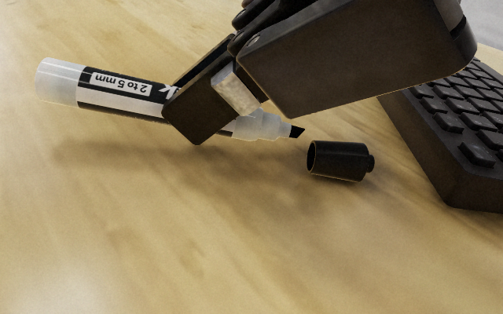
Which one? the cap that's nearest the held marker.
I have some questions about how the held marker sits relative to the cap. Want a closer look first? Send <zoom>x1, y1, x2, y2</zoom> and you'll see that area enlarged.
<zoom>230, 70, 340, 180</zoom>
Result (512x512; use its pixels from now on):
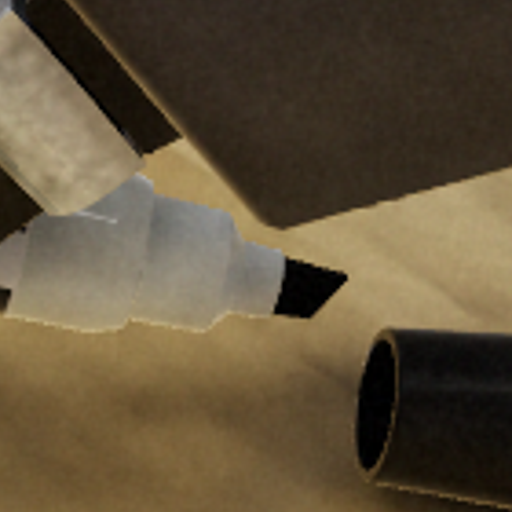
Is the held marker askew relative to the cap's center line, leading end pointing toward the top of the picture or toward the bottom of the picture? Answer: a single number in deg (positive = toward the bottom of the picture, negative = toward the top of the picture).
4.6
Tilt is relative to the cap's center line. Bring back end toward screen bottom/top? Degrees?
Toward screen bottom, 4.6°
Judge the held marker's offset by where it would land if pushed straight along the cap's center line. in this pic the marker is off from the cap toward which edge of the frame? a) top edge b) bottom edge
a
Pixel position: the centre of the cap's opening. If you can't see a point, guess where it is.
(375, 404)
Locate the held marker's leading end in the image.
(342, 290)
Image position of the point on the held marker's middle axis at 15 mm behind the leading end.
(194, 258)
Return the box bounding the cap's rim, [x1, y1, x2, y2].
[357, 338, 395, 470]
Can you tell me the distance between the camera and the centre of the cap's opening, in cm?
17.1 cm
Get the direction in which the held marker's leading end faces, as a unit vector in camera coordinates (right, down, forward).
[0.97, 0.19, 0.13]
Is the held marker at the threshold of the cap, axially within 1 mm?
No
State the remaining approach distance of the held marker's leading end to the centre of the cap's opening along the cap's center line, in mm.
5 mm
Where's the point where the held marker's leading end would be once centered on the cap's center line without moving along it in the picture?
(329, 398)
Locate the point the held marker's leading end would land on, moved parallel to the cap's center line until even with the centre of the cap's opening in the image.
(389, 296)
